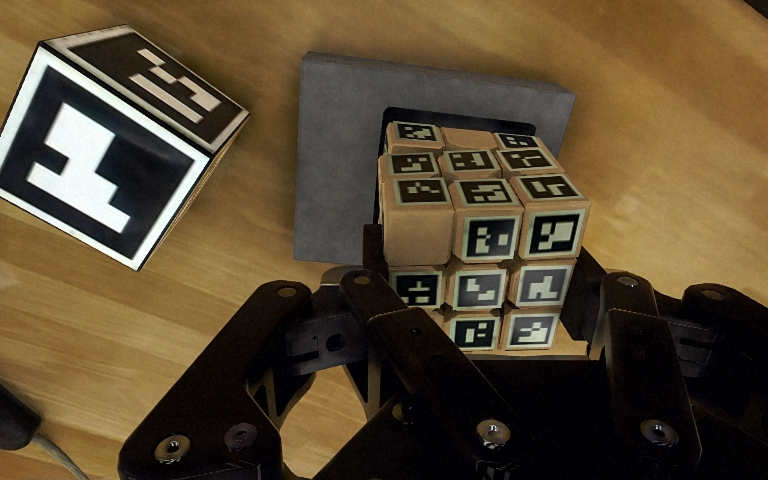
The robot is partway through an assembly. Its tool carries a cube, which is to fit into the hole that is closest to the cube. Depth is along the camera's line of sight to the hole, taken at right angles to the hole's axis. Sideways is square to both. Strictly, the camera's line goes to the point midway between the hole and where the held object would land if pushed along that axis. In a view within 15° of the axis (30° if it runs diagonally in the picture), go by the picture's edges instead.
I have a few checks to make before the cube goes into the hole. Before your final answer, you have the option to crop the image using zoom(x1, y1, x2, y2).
zoom(310, 50, 620, 360)
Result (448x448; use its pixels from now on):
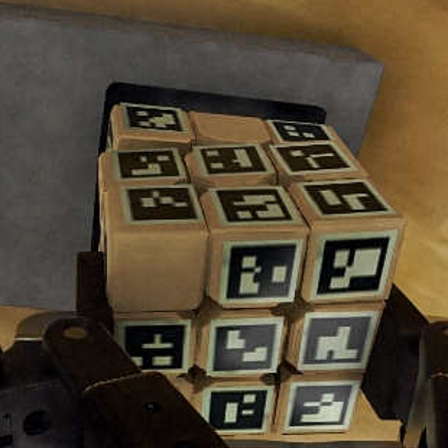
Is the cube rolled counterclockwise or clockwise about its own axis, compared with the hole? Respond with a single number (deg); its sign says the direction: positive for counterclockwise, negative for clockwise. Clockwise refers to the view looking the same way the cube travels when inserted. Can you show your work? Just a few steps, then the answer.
Across its leading end, its midline runs from [99, 200] to [306, 219]
Matched to the hole, that would run from [100, 199] to [305, 221]
So it's rolled about 1° counterclockwise
=> 1
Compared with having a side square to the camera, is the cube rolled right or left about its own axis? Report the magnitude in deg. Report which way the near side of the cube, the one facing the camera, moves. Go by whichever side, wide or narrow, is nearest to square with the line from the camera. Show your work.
Across its leading end, its midline runs from [99, 200] to [306, 219]
Square to the camera, that would run from [104, 236] to [309, 182]
So it's rolled about 23° right
=> 23° right
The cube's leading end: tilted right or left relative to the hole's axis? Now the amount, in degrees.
3° right
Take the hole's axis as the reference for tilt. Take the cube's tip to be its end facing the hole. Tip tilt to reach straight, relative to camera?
6° away from the camera.
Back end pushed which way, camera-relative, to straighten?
Toward the camera.
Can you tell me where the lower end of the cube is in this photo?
[204, 210]
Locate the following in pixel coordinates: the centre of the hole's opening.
[199, 199]
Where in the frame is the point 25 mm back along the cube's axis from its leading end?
[217, 261]
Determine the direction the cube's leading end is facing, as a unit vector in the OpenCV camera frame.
[-0.01, -0.58, 0.82]
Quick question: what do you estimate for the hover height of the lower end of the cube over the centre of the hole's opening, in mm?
9.9
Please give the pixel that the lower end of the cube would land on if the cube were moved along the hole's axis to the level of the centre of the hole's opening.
[199, 196]
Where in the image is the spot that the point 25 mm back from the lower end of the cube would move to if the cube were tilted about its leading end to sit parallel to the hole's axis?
[220, 251]
